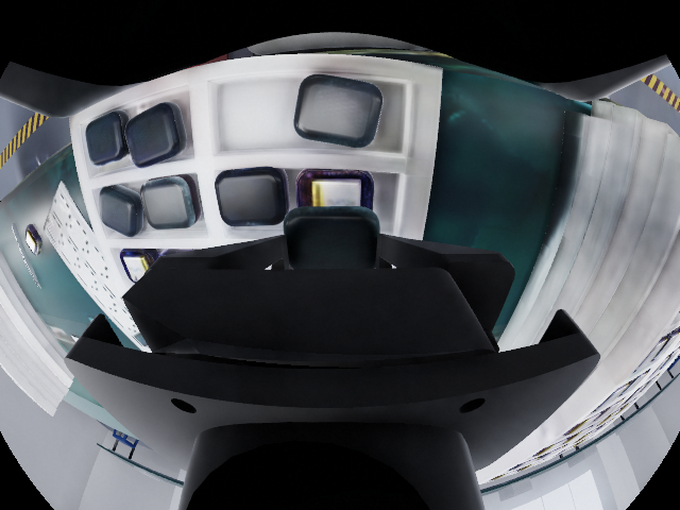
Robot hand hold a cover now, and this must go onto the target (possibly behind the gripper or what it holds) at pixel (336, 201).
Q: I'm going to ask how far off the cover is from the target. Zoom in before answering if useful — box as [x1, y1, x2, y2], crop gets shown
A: [240, 120, 380, 260]
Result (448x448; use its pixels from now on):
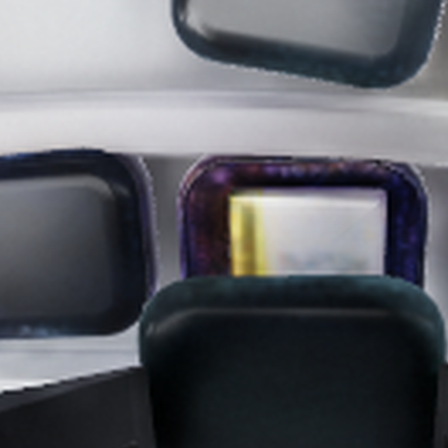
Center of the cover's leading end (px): [292, 393]
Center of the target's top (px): [306, 261]
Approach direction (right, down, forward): [0.02, -0.51, 0.86]
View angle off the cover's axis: 29.4 degrees
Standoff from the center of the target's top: 36.0 mm
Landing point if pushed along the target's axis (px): [300, 303]
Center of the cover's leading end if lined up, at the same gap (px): [299, 343]

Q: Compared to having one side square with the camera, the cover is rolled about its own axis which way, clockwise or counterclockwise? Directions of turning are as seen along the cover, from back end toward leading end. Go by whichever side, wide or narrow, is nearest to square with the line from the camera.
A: Counterclockwise

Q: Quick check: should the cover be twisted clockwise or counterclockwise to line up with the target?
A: clockwise

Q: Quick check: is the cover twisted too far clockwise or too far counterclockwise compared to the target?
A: counterclockwise

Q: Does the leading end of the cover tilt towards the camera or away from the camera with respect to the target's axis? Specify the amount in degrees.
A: Towards, 0.8 degrees

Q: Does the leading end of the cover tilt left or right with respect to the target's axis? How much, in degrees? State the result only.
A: Right, 1.3 degrees

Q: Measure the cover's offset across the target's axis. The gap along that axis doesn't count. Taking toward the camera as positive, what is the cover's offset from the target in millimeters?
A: -8.5 mm
